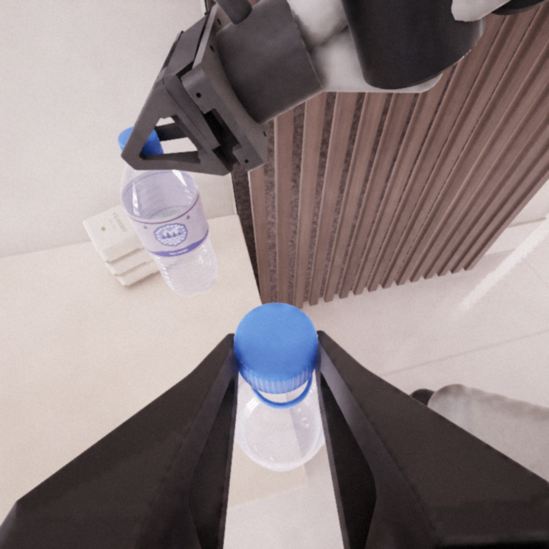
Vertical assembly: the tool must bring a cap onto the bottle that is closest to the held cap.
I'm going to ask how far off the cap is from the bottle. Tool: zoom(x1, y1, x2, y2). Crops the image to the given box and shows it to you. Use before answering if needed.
zoom(210, 310, 350, 450)
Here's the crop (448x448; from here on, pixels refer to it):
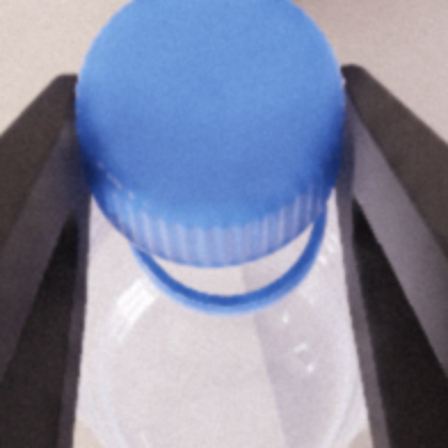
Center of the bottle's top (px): [225, 177]
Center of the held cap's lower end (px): [211, 136]
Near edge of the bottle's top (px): [226, 276]
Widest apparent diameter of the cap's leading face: 259 px
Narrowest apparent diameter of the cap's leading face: 246 px
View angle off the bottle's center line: 18°
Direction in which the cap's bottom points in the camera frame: [0.02, 0.60, 0.80]
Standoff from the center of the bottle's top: 24 mm
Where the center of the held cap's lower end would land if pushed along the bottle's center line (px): [212, 200]
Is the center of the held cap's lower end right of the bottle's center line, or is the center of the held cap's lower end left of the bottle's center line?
Left
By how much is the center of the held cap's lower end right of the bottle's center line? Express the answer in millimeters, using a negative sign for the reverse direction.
-2
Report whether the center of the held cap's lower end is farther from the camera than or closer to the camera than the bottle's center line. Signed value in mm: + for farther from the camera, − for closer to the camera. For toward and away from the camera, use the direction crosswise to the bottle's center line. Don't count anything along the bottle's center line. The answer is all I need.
-3
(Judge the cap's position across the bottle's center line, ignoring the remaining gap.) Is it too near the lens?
Yes
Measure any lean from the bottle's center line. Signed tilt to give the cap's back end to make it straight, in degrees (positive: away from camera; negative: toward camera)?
-2°
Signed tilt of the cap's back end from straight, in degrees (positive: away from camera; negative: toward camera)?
+2°
